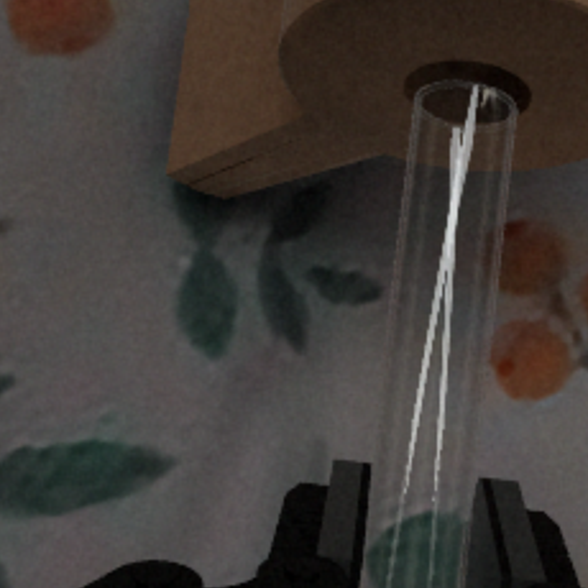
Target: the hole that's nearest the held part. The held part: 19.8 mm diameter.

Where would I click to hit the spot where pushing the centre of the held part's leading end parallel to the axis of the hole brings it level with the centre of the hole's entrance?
[466, 98]
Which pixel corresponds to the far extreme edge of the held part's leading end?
[463, 126]
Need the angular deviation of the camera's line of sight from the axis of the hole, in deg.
63°
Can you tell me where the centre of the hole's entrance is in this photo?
[467, 94]
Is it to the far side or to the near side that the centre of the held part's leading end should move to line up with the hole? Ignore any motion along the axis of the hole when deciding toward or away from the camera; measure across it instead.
near side
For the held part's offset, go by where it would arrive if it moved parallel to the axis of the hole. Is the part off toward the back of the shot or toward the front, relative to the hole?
Toward the back
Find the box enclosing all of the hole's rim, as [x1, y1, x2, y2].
[403, 60, 531, 123]
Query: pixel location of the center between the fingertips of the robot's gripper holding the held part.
[418, 536]
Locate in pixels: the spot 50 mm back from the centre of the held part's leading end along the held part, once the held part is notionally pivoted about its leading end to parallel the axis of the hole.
[441, 363]
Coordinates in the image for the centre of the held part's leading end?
[466, 104]
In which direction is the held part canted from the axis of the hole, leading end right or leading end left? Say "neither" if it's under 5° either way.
neither
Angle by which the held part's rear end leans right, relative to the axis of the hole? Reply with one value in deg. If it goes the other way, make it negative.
-1
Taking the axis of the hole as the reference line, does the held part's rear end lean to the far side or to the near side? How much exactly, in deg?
far side, 1°
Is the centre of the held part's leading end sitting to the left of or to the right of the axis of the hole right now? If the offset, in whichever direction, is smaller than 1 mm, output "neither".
neither
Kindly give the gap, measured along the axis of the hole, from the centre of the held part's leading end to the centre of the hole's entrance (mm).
1.2 mm
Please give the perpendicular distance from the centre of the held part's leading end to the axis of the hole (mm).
1.7 mm
